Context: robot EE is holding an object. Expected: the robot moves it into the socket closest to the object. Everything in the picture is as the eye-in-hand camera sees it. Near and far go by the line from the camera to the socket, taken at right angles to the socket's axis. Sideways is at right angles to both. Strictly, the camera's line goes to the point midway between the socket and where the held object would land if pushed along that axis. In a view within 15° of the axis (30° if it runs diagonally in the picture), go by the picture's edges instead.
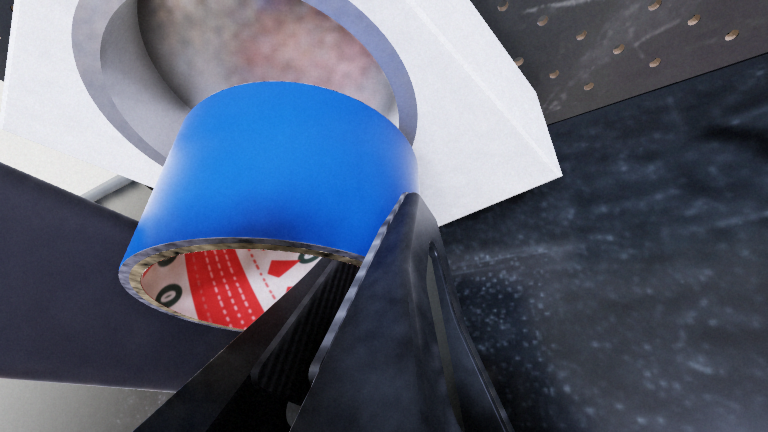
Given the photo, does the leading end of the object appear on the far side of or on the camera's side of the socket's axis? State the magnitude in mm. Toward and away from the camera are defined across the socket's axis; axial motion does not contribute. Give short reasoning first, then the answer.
Leading end at (305, 177), socket at (263, 125)
Gap along the axis ≈ 2.2 mm
Pushed straight in, it lands at (305, 172)
Its miss has a component of 36.2 px away from the camera
Scale that way ≈ 1.87 px/mm
Offset = 36.2 / 1.87 = 19.4 mm
Answer: 19.4 mm to the far side
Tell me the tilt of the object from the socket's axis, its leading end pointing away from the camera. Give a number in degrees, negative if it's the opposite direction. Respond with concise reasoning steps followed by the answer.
If it were straight, the object would be seen about 54° from end-on
It's seen about 53° from end-on
Its rear end leans 54 - 53 = 1° towards the camera, so its leading end points away from the camera
Answer: +1
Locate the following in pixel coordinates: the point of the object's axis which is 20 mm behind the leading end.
(297, 223)
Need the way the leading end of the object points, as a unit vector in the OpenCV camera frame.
[0.00, -0.85, 0.53]
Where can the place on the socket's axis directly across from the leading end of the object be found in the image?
(262, 130)
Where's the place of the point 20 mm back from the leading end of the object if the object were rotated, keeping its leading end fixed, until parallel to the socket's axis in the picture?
(297, 224)
